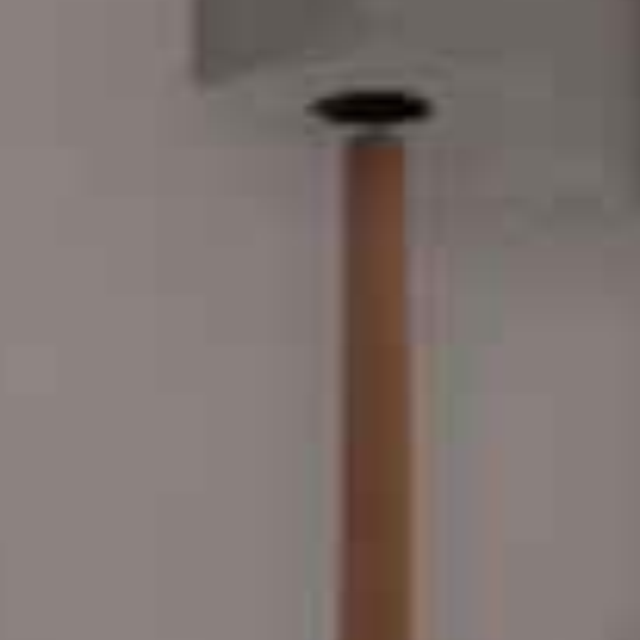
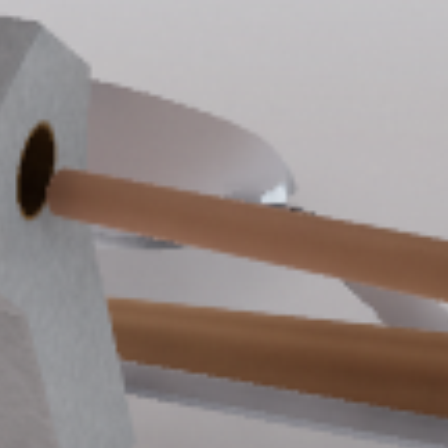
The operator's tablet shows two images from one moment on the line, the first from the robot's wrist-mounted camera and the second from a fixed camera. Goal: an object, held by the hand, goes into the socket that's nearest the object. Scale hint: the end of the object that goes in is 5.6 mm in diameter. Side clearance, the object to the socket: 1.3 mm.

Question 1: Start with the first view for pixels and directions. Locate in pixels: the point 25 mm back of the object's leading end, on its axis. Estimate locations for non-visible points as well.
(375, 455)

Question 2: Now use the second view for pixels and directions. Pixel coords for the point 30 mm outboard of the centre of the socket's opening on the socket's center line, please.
(343, 222)

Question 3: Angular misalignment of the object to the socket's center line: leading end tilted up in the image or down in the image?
Up

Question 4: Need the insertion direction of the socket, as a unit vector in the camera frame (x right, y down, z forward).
[-0.92, -0.14, 0.37]

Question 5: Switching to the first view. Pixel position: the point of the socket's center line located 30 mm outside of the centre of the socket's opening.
(377, 499)

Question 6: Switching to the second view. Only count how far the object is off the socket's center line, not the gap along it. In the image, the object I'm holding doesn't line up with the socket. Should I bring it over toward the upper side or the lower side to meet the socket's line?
upper

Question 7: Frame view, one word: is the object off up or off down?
down

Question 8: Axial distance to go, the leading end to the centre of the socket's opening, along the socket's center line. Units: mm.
1.7 mm

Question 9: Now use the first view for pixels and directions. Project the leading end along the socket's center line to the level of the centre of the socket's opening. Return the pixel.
(374, 115)

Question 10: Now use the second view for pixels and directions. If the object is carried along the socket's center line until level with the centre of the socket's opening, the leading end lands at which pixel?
(36, 187)

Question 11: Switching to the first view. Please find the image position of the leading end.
(374, 135)

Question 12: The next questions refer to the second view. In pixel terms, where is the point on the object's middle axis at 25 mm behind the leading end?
(306, 242)

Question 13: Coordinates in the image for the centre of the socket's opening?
(36, 171)

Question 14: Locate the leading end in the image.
(53, 190)

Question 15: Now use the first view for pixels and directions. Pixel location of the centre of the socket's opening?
(371, 109)

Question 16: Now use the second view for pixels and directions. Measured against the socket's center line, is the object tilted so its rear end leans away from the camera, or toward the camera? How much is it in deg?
0°
